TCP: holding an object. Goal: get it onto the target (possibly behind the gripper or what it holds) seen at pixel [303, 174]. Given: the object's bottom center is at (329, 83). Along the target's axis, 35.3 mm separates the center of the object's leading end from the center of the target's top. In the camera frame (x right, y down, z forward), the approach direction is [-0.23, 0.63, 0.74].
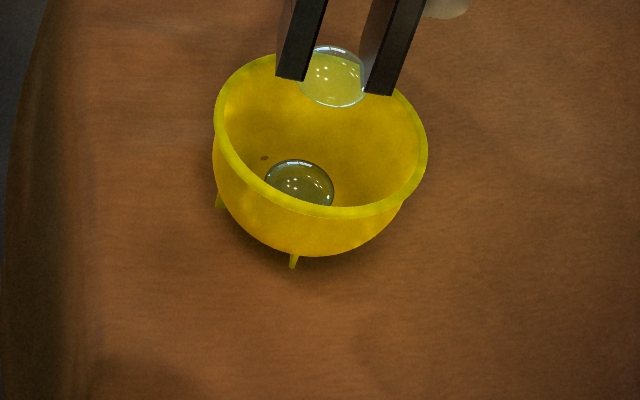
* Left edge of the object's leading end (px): (294, 70)
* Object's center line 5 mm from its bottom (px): (334, 70)
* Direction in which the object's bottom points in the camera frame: [-0.25, 0.60, 0.76]
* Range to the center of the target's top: 39.3 cm
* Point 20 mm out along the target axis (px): (320, 127)
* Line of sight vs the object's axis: 45°
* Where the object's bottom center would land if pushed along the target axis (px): (299, 169)
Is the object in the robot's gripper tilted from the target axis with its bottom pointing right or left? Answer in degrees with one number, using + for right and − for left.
-1
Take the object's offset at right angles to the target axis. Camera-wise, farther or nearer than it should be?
Farther
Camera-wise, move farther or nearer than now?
Nearer
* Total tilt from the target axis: 2°
